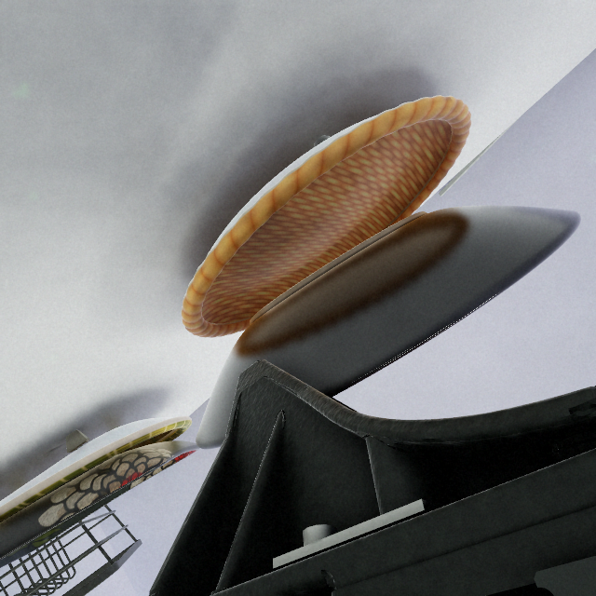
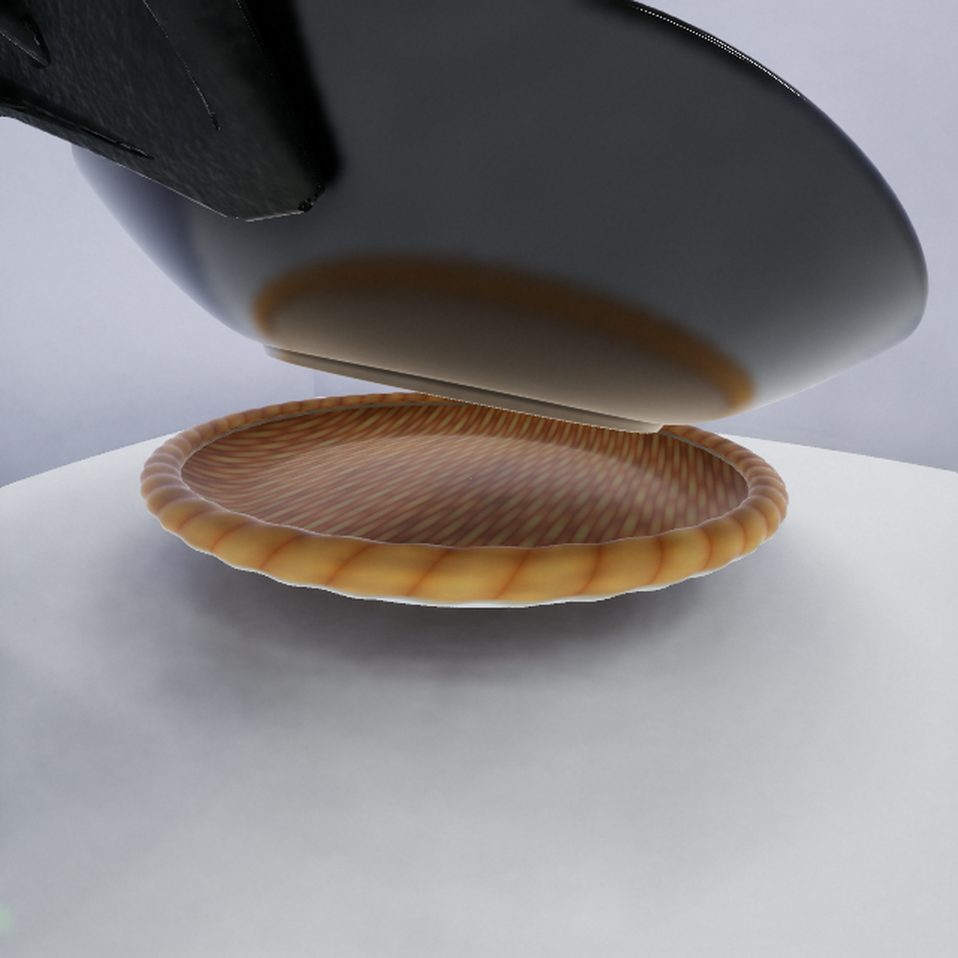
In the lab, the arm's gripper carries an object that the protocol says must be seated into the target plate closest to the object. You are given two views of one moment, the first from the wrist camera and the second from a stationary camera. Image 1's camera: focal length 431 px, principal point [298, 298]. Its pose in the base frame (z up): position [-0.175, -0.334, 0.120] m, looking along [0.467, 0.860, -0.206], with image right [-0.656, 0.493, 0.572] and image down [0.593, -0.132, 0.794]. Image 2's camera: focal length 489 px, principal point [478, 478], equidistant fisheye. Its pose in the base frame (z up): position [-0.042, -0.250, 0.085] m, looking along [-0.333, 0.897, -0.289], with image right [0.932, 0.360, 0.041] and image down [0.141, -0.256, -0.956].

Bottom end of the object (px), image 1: [334, 268]
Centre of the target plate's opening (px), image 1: [333, 243]
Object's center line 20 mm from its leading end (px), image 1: [355, 300]
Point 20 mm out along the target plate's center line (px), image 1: [354, 272]
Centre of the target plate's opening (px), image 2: [468, 427]
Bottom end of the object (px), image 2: [463, 384]
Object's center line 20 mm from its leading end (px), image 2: [478, 311]
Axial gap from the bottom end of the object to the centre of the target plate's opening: 13.9 mm
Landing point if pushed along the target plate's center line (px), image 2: [461, 435]
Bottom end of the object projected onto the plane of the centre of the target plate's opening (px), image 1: [319, 247]
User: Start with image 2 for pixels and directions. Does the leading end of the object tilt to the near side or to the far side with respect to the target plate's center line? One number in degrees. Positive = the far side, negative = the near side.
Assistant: -3
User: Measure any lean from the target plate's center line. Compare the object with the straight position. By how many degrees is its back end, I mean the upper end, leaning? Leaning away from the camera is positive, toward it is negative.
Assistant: +3°
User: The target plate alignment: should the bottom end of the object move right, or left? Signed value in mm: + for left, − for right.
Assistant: -1.9
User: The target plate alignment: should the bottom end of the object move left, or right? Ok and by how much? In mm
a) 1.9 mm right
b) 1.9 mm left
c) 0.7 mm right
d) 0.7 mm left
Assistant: a
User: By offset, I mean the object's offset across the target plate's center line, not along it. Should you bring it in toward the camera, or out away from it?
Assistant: Out away from it
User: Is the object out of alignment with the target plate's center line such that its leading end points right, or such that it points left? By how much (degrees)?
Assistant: 9 degrees left
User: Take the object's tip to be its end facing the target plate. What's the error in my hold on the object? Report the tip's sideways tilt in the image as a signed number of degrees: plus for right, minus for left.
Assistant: -9°
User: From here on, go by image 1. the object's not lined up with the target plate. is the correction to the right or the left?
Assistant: to the right
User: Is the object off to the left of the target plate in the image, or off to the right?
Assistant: It's off to the left.
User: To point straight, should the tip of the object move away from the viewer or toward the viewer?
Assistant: away
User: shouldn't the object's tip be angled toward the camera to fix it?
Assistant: no
